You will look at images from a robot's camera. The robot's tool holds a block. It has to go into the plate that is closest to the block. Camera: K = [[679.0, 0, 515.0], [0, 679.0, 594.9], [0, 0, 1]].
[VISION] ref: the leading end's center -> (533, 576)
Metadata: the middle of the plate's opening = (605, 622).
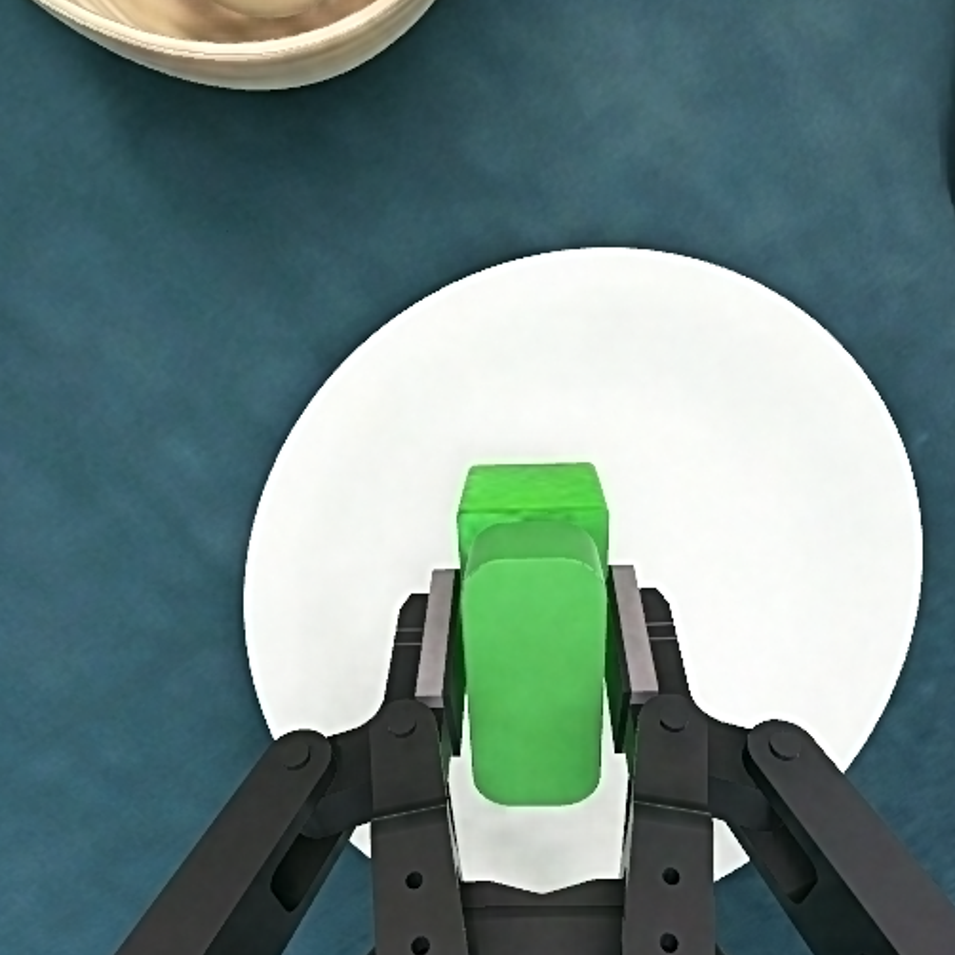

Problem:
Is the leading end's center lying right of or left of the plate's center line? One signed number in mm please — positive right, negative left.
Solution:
-24

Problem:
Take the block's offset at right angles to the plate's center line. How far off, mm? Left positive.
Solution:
24 mm

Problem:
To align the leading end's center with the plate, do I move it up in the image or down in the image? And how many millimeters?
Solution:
17 mm down

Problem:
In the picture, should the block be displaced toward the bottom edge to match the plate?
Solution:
Yes

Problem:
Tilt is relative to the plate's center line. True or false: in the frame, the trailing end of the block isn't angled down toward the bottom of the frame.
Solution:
False

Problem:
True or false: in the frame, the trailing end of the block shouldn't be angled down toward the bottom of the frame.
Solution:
True
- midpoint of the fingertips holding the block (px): (533, 612)
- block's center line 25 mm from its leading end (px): (534, 619)
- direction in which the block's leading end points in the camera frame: [0.02, -0.44, 0.90]
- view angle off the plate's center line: 22°
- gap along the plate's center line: 11 mm
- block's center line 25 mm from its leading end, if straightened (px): (550, 597)
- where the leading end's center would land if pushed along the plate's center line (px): (527, 569)
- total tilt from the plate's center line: 16°
